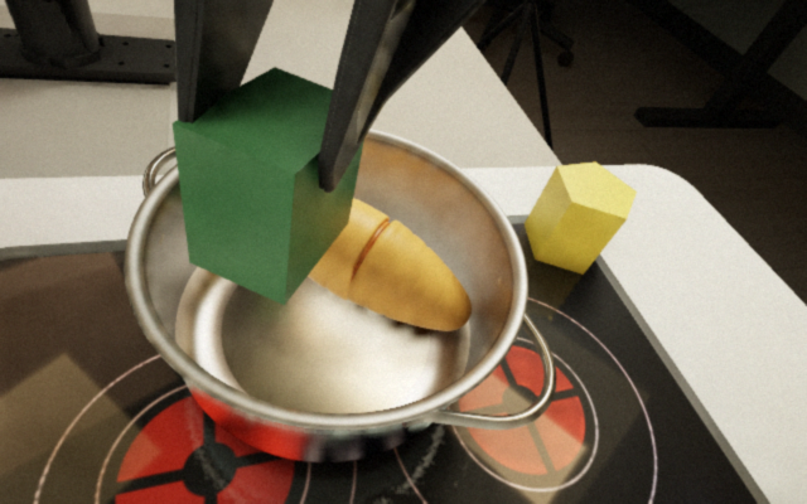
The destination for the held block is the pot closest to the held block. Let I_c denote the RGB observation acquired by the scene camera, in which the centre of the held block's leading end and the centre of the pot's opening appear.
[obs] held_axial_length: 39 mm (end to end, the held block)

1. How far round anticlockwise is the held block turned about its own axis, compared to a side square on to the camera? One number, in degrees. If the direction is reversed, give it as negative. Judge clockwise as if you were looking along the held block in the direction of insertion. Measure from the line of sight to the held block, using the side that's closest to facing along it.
-29
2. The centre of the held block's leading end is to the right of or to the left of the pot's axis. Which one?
Left
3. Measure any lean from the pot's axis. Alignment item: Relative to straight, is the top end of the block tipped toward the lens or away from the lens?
The top end is tipped 5° away from the lens.
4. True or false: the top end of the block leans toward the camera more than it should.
False
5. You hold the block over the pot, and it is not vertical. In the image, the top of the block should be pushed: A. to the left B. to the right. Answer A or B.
A
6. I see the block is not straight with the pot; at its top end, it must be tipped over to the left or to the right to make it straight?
It must be tipped to the left.
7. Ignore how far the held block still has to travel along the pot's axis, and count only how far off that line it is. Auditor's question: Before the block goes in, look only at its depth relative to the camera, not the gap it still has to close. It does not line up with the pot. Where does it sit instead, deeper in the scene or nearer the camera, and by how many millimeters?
Nearer the camera, 13.1 mm
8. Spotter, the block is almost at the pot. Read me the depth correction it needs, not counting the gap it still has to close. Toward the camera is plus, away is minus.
-13.1 mm
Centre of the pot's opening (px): (343, 234)
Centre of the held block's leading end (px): (276, 241)
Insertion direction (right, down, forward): [-0.20, 0.65, 0.74]
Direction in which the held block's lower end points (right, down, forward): [-0.22, 0.71, 0.67]
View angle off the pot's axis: 43°
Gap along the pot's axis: 9.3 mm
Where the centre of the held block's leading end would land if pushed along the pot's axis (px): (276, 262)
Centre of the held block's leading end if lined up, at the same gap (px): (347, 213)
